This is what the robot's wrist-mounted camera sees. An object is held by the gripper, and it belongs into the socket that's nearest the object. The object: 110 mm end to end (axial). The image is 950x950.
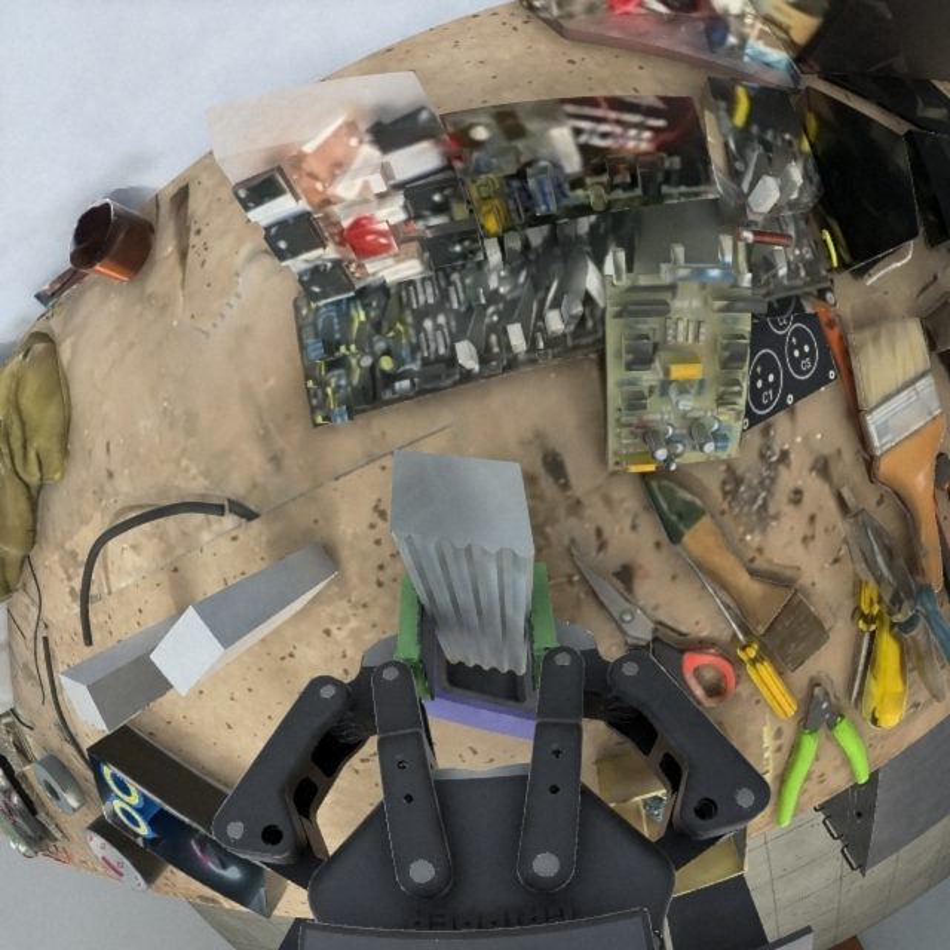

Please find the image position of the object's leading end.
(483, 639)
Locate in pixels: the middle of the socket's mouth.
(483, 666)
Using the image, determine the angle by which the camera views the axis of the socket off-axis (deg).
30
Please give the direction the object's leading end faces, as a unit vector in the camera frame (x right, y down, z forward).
[0.08, 0.62, 0.78]
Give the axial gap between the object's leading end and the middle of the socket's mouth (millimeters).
7.3
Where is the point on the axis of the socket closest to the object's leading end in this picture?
(485, 658)
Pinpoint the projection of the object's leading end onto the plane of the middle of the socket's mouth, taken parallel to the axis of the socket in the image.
(481, 647)
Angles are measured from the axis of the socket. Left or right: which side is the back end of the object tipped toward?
Left
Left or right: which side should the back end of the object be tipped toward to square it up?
Right
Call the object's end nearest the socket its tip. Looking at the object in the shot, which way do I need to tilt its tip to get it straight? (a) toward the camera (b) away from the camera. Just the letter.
a
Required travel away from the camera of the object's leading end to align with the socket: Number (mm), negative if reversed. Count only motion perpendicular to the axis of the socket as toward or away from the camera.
-9.3
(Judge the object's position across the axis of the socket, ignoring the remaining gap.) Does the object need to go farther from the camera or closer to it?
Closer to the camera, by 9.3 mm.
